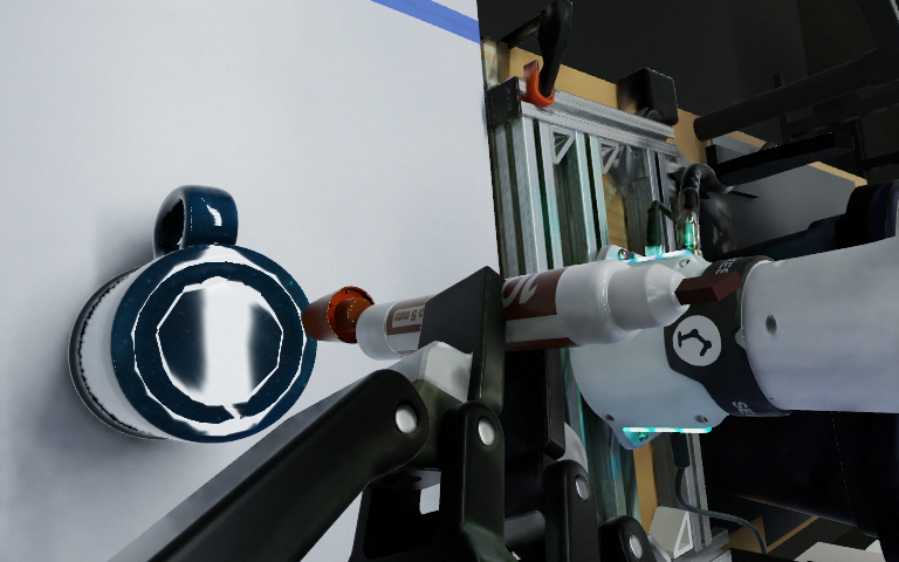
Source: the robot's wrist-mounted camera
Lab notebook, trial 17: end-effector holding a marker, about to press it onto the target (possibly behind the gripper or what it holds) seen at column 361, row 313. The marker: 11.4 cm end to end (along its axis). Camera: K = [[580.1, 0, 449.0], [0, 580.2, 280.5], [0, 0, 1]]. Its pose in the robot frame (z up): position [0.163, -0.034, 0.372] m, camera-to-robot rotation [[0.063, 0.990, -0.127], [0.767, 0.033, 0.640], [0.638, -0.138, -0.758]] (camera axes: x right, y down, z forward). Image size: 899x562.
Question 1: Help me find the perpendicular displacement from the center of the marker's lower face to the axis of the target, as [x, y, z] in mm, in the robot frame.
[-6.3, -5.7, 0.0]
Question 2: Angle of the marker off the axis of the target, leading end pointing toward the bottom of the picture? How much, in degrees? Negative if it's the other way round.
0.1
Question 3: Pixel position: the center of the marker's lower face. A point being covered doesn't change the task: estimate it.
(379, 332)
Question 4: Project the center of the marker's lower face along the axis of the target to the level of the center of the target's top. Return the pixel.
(377, 332)
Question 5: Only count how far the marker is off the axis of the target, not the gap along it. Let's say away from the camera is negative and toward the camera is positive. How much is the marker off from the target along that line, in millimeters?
-4.9 mm
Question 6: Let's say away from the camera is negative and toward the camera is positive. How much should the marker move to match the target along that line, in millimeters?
+4.9 mm
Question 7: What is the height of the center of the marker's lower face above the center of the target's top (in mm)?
1.4
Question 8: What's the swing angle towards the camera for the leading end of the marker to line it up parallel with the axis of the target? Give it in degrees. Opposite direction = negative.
0.9
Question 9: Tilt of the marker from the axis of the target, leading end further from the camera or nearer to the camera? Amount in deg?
0.9 degrees further
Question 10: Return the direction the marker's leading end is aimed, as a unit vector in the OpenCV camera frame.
[-0.63, 0.14, 0.77]
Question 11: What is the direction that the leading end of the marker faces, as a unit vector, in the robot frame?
[0.00, 0.02, -1.00]
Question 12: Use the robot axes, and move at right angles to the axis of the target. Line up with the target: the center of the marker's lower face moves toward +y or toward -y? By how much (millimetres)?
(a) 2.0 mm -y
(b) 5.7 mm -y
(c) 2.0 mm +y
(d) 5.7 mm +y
b
